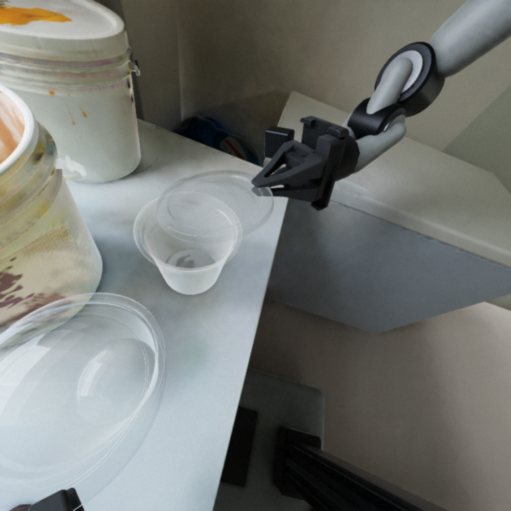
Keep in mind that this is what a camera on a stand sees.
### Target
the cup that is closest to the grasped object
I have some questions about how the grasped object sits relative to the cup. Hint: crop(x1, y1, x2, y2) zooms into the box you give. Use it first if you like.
crop(80, 100, 340, 360)
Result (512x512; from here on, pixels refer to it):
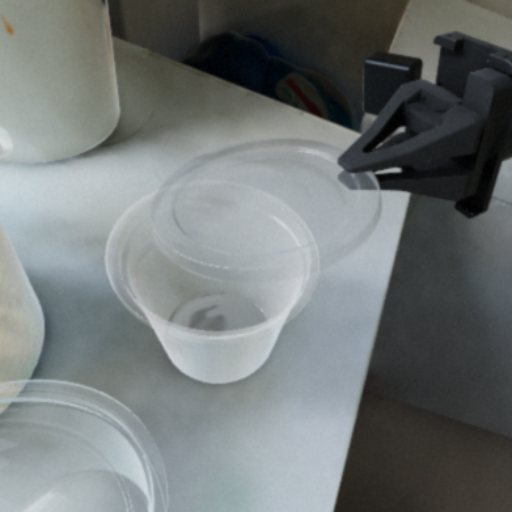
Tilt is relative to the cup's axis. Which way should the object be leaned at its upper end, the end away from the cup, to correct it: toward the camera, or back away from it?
Toward the camera
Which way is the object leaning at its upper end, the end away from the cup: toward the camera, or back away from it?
Back away from it
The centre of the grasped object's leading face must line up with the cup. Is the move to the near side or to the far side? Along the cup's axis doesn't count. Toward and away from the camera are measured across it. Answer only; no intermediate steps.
Near side
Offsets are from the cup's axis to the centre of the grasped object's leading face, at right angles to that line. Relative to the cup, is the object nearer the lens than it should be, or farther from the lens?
Farther
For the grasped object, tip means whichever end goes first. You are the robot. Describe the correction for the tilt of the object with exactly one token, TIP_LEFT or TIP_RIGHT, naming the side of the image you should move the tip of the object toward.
TIP_LEFT
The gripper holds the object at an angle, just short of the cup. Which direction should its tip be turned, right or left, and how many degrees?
Left, 14 degrees
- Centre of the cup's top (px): (220, 249)
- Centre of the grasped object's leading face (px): (269, 202)
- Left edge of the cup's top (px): (107, 239)
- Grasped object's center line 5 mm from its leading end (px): (268, 195)
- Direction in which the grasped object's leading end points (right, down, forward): [0.01, 0.66, 0.75]
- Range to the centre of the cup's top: 25.1 cm
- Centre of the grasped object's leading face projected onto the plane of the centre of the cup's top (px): (265, 237)
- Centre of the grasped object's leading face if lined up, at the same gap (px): (220, 214)
